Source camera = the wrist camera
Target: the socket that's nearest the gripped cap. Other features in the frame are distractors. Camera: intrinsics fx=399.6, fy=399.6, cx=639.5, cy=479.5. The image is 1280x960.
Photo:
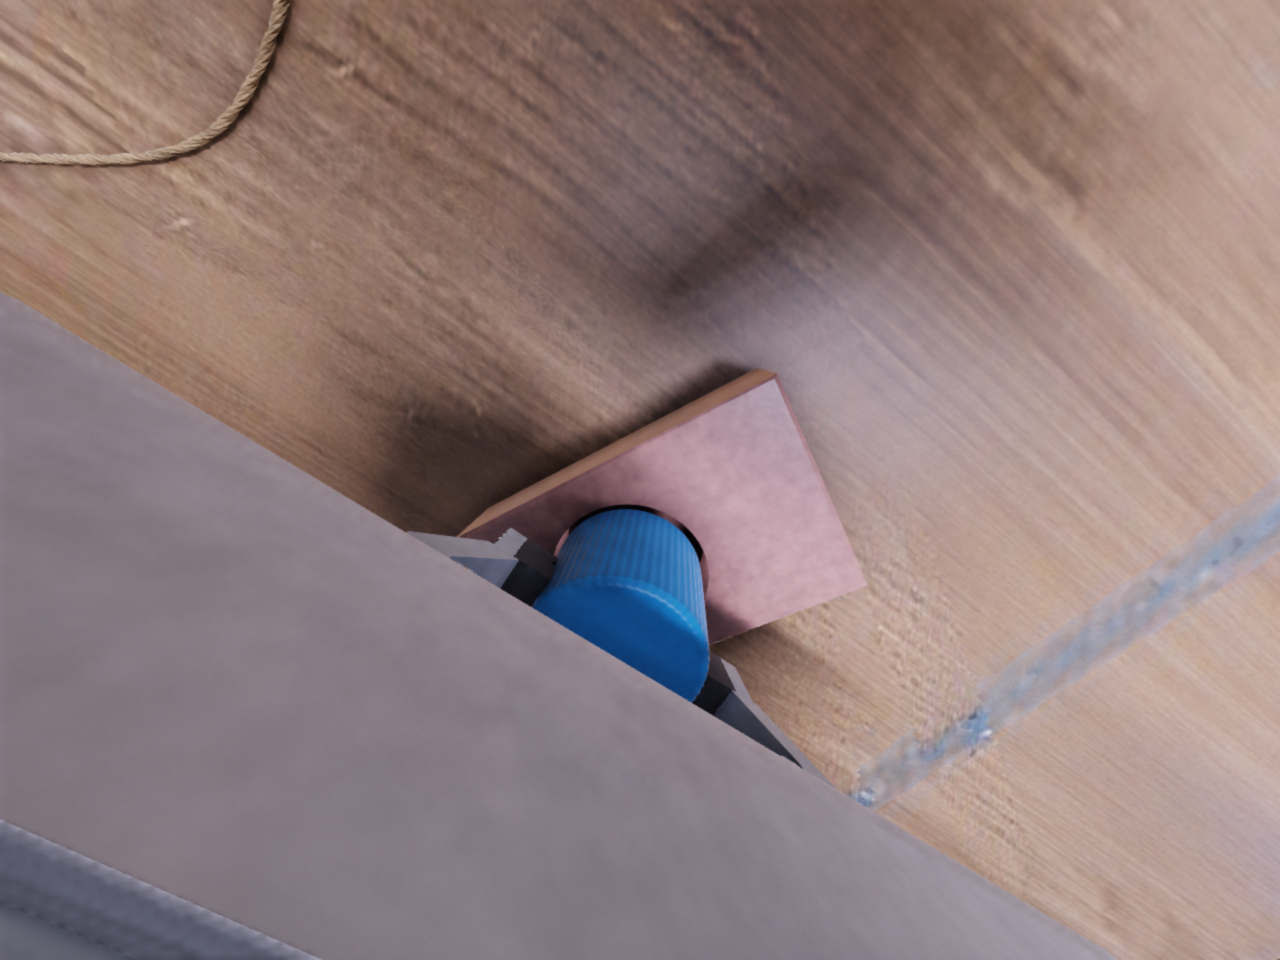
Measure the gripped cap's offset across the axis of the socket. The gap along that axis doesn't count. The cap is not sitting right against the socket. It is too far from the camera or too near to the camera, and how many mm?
Too near to the camera, by 1.9 mm.

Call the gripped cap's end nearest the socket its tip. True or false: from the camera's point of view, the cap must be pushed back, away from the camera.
True
